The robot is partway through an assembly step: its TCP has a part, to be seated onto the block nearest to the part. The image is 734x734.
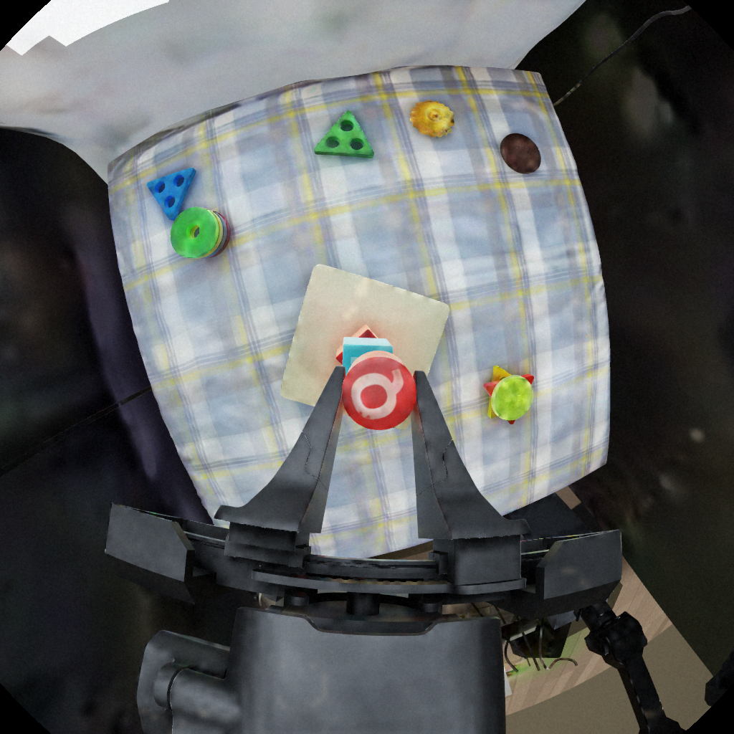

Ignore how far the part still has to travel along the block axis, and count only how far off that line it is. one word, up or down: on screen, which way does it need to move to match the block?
down
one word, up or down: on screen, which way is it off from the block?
up
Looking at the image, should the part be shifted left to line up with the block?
Yes
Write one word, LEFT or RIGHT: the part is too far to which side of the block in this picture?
RIGHT
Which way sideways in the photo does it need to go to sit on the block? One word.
left
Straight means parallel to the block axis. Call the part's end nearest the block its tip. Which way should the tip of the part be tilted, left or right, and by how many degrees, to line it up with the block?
Left, 4.5 degrees
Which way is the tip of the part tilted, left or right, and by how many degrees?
Right, 4.5 degrees
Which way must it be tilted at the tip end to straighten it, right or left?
left
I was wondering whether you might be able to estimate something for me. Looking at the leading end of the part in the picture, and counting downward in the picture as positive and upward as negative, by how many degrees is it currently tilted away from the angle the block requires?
+5.4°
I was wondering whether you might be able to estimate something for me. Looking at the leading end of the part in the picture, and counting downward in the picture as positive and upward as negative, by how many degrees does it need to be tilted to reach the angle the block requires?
-5.4°
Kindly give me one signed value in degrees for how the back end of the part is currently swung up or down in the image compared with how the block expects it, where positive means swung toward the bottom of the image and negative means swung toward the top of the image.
-5.4°
